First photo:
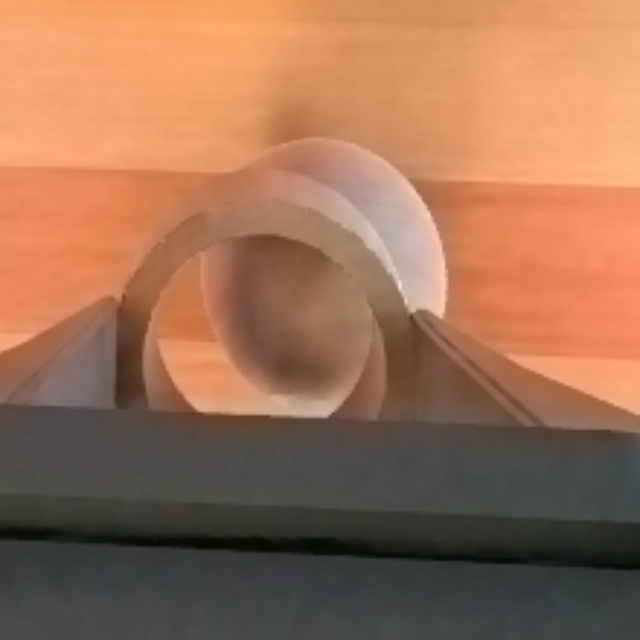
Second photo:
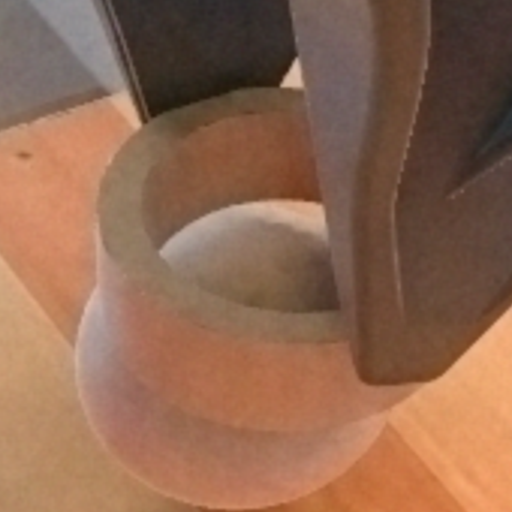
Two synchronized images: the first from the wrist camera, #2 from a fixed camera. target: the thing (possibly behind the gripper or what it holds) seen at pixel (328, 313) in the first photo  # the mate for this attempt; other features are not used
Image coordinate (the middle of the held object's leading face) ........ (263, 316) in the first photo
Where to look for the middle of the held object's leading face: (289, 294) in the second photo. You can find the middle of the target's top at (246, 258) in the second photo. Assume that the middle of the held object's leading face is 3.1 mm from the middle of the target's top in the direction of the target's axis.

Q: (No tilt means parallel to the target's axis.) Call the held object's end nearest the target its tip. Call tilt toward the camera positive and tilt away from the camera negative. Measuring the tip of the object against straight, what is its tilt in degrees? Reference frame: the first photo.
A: +2°

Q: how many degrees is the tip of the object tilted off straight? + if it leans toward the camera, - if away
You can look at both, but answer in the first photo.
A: +2°

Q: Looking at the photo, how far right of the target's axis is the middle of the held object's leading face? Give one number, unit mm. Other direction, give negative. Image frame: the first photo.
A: -9.6

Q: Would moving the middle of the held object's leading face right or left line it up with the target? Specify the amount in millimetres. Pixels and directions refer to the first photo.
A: 9.6 mm right

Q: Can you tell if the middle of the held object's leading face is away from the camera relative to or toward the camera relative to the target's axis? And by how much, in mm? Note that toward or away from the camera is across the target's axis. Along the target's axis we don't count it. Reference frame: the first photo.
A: 1.0 mm toward
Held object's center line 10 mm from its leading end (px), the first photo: (263, 346)
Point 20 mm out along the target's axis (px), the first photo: (337, 369)
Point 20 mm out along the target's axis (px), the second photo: (247, 145)
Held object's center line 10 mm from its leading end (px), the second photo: (294, 238)
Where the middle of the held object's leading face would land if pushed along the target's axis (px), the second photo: (289, 310)
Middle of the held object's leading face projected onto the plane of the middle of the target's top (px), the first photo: (263, 308)
